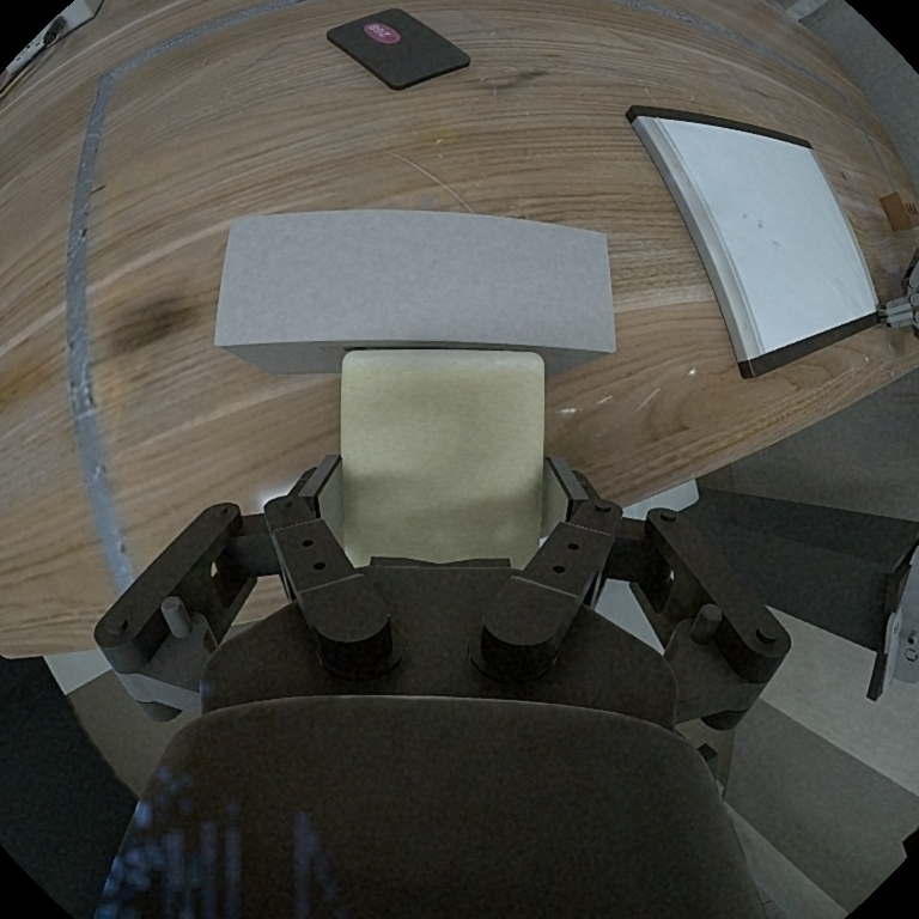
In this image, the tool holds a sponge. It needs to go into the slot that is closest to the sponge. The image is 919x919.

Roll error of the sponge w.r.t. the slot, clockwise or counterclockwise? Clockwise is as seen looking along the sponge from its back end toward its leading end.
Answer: counterclockwise
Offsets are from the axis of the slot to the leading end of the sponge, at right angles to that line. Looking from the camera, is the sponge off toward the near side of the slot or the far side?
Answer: Near side
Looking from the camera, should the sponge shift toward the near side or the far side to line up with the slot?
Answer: Far side
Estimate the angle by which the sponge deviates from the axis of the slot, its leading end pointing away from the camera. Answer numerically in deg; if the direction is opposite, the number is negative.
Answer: -1
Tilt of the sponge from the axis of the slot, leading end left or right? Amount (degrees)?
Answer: 1° right
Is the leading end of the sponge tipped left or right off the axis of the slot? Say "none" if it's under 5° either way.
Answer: none
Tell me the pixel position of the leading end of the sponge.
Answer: [447, 351]
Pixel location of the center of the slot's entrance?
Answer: [445, 353]
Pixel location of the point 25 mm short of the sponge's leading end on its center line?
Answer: [446, 419]
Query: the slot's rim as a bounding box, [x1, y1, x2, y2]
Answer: [343, 346, 539, 362]
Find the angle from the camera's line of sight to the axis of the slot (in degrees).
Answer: 78
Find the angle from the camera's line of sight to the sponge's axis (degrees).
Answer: 79
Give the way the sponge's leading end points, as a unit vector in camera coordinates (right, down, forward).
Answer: [0.01, -1.00, -0.06]
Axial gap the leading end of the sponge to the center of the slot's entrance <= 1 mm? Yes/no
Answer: yes
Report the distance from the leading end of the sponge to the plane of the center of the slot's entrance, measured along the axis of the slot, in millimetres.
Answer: 1.0
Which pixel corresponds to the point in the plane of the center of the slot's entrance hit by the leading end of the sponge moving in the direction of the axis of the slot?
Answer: [447, 349]
